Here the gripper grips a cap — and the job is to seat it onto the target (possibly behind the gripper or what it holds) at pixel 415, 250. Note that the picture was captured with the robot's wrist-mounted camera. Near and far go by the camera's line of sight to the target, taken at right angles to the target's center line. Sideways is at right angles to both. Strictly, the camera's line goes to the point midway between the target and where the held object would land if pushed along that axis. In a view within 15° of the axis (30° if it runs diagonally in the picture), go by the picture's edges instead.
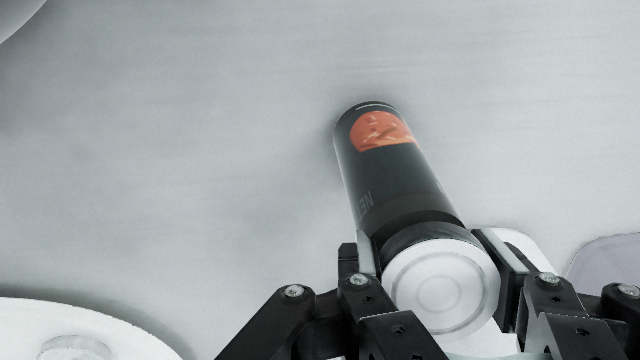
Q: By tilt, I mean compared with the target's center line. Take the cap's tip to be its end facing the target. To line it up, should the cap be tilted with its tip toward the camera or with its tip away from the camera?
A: Tilt it 18° with its tip toward the camera.
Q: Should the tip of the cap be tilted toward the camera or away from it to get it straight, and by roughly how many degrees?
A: Toward the camera, 18°
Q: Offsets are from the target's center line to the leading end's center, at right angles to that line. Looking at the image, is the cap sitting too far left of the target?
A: No
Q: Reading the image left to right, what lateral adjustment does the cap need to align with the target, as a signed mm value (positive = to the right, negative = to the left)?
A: -1.7 mm
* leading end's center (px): [430, 272]
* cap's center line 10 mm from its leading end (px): [436, 289]
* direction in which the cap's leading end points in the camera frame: [0.02, -0.34, 0.94]
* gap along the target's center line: 12.1 mm
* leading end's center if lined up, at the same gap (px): [425, 275]
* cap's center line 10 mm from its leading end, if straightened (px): [439, 295]
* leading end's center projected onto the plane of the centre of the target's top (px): [419, 248]
